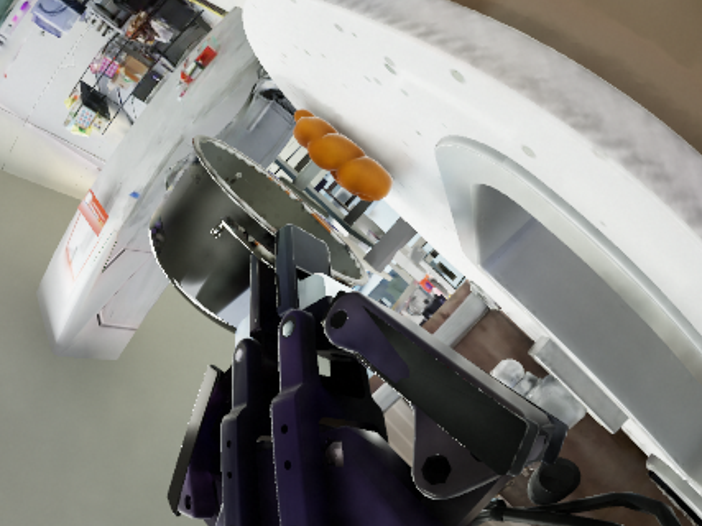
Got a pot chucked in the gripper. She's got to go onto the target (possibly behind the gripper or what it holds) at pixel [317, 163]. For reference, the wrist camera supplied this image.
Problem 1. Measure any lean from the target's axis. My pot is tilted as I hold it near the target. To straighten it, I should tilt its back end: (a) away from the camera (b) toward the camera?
b
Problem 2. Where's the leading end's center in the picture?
[285, 204]
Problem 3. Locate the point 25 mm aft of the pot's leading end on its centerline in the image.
[259, 235]
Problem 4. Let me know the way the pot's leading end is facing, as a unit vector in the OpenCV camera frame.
[0.66, -0.73, -0.15]
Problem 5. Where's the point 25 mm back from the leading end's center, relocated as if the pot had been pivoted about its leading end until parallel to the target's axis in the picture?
[258, 235]
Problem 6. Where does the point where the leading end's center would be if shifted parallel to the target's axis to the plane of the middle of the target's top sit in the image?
[319, 165]
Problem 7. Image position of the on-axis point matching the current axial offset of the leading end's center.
[283, 202]
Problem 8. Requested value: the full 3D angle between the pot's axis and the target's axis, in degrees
3°
